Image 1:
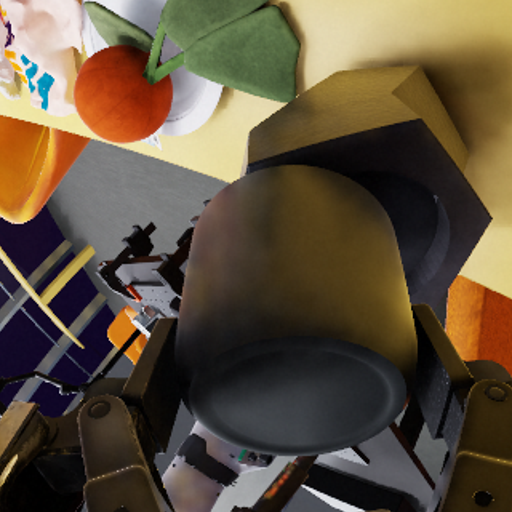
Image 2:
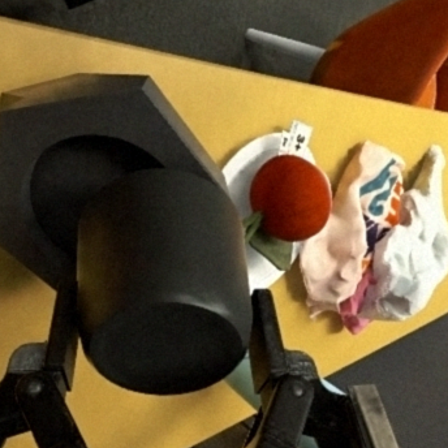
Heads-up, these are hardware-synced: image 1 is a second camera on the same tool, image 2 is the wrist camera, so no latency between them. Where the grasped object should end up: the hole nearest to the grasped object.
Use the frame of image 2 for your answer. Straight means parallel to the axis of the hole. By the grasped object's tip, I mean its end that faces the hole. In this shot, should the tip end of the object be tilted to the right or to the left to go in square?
It should be tilted to the right.
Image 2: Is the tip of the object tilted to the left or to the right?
The tip is tilted to the left.
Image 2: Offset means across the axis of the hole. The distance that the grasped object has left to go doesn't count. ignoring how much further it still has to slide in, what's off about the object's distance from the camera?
it's too far
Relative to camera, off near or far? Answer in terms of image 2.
Far
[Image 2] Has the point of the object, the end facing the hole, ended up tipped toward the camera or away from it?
Toward the camera
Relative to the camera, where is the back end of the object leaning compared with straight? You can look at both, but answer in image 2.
Away from the camera
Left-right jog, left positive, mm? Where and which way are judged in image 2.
30.4 mm
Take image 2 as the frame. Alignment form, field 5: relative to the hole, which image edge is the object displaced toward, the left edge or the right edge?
Right edge
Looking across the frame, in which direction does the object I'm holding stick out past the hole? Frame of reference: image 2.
To the right.
